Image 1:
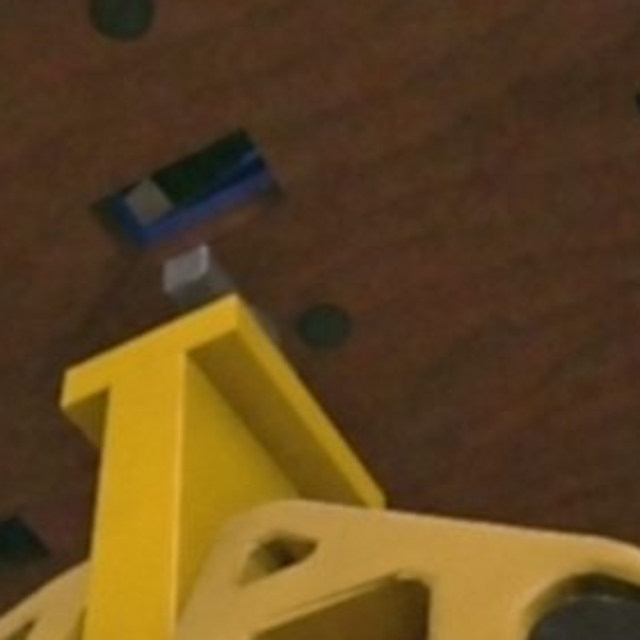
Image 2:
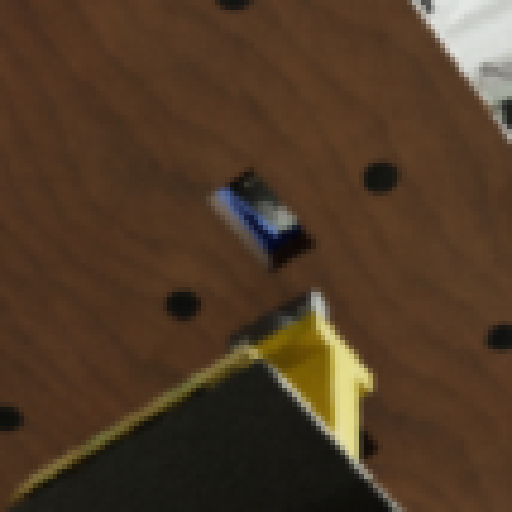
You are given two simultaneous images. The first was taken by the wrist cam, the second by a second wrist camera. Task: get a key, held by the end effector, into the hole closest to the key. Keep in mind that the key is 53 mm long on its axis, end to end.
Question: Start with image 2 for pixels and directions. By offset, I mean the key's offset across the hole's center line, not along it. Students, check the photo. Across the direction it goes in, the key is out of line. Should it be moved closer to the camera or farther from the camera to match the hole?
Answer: Closer

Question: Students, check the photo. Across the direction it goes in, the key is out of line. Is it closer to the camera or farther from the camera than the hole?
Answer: Farther

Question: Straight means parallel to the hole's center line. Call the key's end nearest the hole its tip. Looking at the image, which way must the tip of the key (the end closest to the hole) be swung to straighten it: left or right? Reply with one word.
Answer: left

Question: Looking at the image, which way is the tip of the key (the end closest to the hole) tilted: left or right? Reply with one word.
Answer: right

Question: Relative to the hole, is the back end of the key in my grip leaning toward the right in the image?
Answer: No
